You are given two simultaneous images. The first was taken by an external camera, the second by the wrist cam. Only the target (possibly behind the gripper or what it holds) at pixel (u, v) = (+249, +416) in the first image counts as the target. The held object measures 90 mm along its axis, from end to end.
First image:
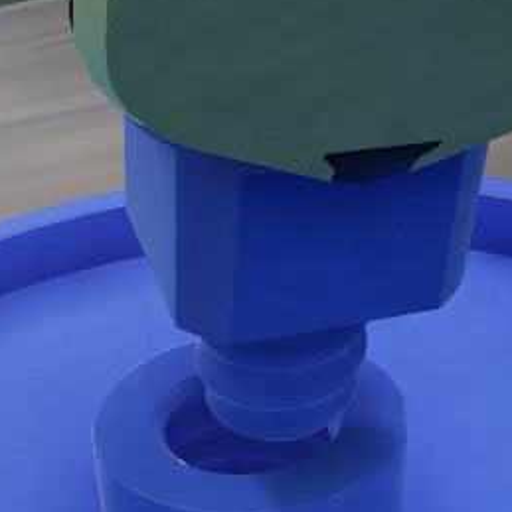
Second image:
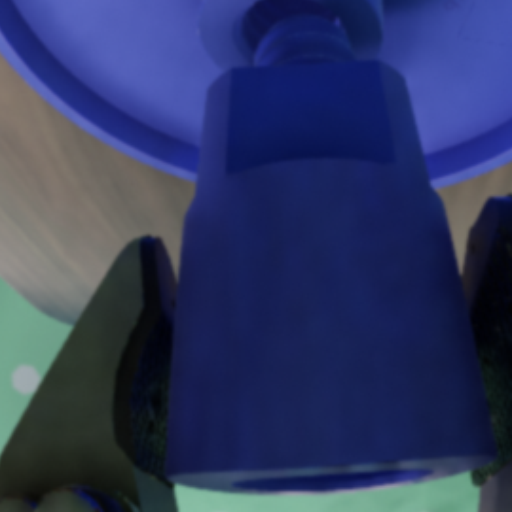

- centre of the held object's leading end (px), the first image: (272, 404)
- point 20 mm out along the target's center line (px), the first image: (242, 291)
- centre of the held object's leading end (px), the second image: (303, 42)
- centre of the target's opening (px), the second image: (289, 37)
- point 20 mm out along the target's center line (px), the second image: (280, 104)
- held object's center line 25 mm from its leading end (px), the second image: (308, 127)
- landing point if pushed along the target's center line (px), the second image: (305, 30)
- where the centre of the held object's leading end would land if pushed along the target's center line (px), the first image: (273, 427)
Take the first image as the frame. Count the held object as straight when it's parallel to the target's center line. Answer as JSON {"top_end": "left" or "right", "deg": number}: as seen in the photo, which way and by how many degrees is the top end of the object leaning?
{"top_end": "right", "deg": 5}
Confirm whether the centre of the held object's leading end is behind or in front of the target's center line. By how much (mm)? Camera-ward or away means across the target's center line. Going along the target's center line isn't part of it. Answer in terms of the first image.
3.0 mm in front
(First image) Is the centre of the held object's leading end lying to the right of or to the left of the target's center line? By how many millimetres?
3.2 mm right
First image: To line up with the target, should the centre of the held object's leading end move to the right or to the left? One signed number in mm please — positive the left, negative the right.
3.2
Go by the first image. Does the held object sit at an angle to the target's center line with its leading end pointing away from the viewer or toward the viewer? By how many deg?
6° away
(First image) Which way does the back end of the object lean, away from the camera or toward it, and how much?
Toward the camera, 6 degrees.
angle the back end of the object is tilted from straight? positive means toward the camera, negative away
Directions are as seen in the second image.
+4°
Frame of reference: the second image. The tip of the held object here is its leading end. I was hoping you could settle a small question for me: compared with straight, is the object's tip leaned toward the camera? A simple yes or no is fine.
No
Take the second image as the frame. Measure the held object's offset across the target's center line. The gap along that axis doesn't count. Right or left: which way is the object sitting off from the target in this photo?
right
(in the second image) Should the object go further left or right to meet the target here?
left
